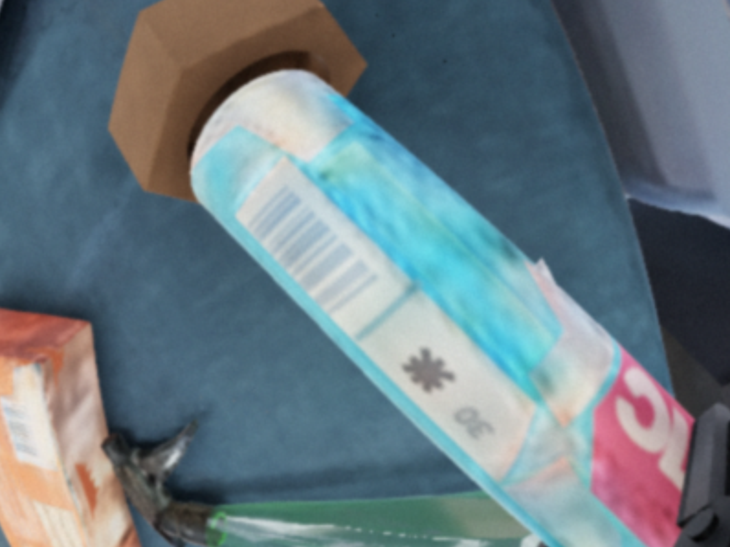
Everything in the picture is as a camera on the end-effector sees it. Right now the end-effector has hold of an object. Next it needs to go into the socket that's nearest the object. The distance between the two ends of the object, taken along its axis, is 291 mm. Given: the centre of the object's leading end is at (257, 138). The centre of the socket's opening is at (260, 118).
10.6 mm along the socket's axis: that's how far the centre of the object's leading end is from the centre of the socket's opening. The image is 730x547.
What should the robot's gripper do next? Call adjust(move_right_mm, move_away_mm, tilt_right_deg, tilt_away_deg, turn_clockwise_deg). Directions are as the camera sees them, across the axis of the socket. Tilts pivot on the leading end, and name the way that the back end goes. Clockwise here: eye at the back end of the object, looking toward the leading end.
adjust(4.3, 7.3, -6, 7, 0)
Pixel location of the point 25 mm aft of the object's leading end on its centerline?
(309, 187)
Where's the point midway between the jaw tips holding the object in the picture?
(652, 506)
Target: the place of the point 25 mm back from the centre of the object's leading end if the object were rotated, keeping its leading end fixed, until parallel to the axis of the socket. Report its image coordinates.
(305, 198)
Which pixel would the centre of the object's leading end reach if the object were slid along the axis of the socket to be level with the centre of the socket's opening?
(240, 116)
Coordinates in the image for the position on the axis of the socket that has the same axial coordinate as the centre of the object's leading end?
(278, 139)
